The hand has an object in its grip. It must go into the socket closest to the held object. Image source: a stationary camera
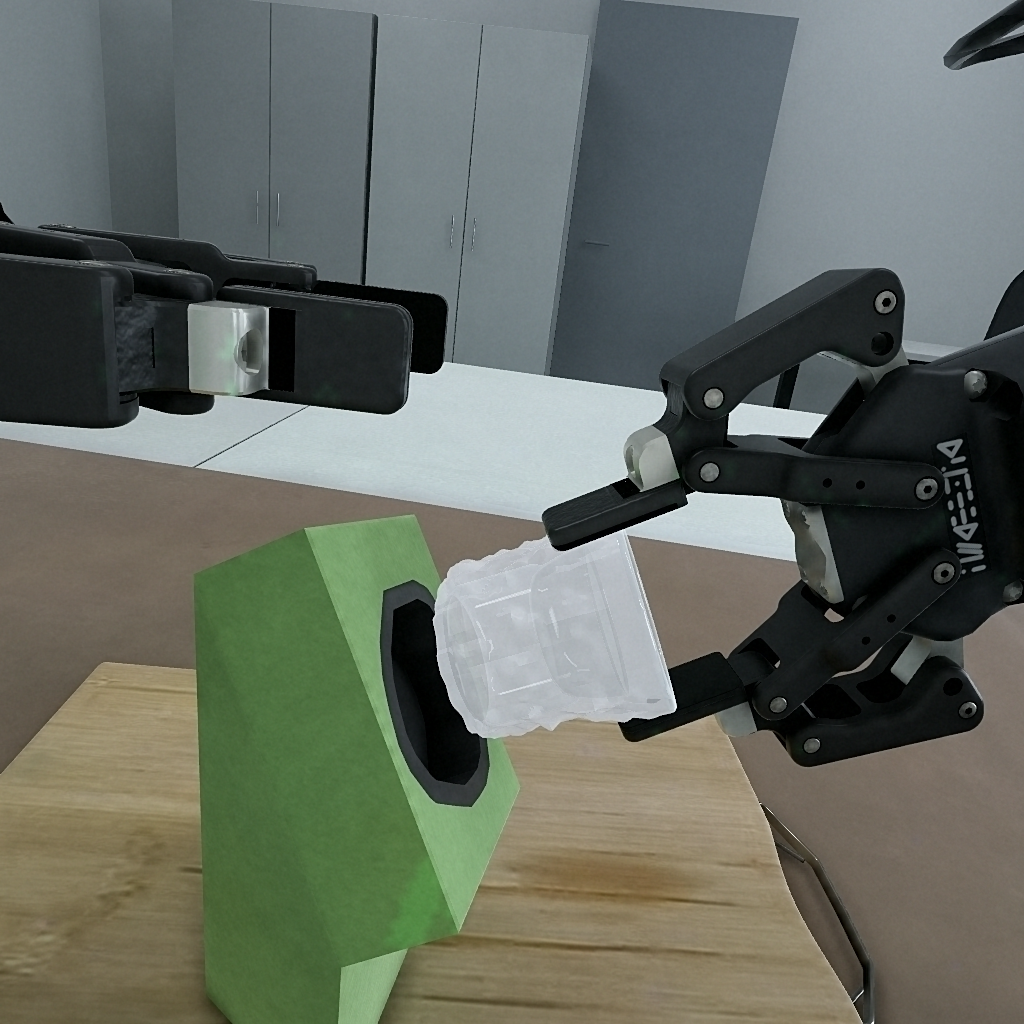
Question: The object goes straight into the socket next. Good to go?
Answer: Not yet. Tilt the object's tail end 4.6 degrees toward the top of the picture and 2.0 degrees nearer to the camera, pivoting on its leading end. Move the object 7.8 mm toward the bottom of the picture and 4.5 mm nearer to the camera. Then slide it straight in.

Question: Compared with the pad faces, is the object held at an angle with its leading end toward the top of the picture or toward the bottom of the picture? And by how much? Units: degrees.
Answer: 1.5 degrees up

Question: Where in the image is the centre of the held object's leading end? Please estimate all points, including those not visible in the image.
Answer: [462, 652]

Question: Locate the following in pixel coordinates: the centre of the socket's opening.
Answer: [436, 690]

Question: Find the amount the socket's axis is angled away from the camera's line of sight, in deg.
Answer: 69.9

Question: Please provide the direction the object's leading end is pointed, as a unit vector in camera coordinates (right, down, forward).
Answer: [-0.95, 0.29, 0.16]

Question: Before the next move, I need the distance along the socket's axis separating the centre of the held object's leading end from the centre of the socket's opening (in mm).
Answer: 9.6

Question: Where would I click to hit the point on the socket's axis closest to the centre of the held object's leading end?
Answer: [466, 680]

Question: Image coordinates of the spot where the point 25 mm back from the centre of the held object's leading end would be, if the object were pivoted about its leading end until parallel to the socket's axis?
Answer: [539, 624]

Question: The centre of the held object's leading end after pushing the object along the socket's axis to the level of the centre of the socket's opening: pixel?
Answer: [433, 663]
